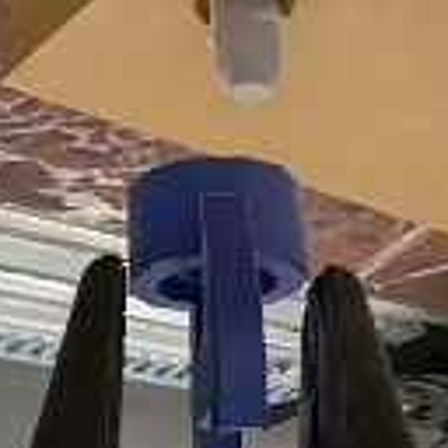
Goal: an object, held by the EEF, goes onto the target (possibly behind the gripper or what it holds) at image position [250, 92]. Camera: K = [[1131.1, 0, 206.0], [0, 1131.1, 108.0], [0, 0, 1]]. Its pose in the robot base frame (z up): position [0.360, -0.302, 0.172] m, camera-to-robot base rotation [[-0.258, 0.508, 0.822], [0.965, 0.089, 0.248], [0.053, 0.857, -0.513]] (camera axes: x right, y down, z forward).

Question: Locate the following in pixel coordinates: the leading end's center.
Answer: (212, 189)
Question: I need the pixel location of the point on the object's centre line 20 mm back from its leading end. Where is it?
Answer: (221, 350)
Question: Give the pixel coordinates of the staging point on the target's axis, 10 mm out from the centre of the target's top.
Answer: (255, 158)
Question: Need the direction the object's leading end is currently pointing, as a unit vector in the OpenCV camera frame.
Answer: [-0.05, -0.89, 0.46]
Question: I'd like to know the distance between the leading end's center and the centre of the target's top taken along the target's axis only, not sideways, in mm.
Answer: 16
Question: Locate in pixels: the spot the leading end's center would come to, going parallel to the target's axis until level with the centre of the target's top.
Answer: (205, 78)
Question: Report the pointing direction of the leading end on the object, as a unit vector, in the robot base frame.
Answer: [-0.06, -0.01, -1.00]
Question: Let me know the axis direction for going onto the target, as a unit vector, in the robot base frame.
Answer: [0.00, 0.00, -1.00]
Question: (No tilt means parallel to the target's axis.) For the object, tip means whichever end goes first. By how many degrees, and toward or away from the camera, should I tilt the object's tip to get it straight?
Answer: 3 degrees, away from the camera.
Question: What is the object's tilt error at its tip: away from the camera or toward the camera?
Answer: The tip is off by 3° toward the camera.
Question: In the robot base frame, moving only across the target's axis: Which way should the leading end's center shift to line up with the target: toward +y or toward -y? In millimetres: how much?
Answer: 7 mm +y
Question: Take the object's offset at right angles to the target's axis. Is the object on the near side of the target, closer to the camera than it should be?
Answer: Yes
